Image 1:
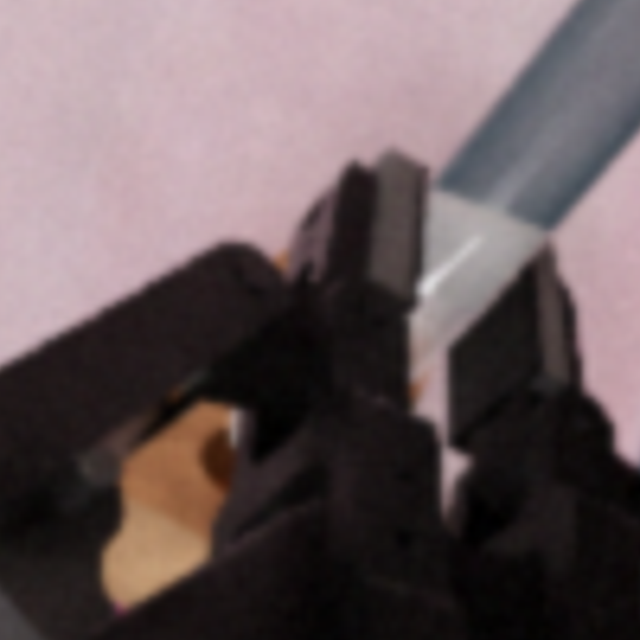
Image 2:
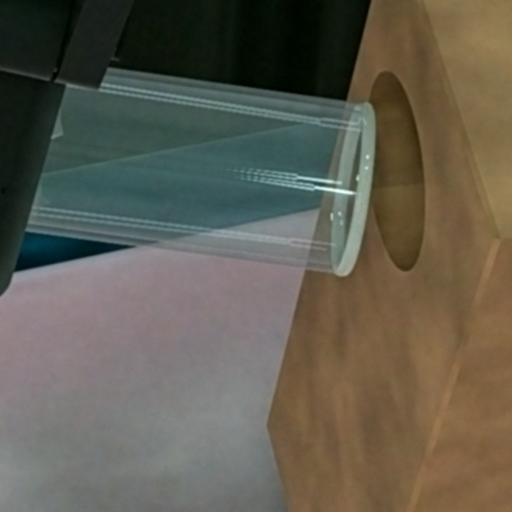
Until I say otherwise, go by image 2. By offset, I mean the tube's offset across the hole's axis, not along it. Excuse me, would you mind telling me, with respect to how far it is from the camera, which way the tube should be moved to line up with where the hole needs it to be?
Nearer the camera
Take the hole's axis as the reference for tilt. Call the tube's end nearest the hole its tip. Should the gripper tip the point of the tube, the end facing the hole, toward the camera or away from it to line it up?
Away from it
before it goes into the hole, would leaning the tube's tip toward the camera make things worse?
yes
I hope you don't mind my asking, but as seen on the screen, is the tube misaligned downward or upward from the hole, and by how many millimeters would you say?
Downward, 1.8 mm
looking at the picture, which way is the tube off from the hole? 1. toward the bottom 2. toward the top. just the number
1
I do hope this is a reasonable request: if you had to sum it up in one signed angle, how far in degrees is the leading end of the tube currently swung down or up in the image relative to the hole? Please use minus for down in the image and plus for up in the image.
-13.8°
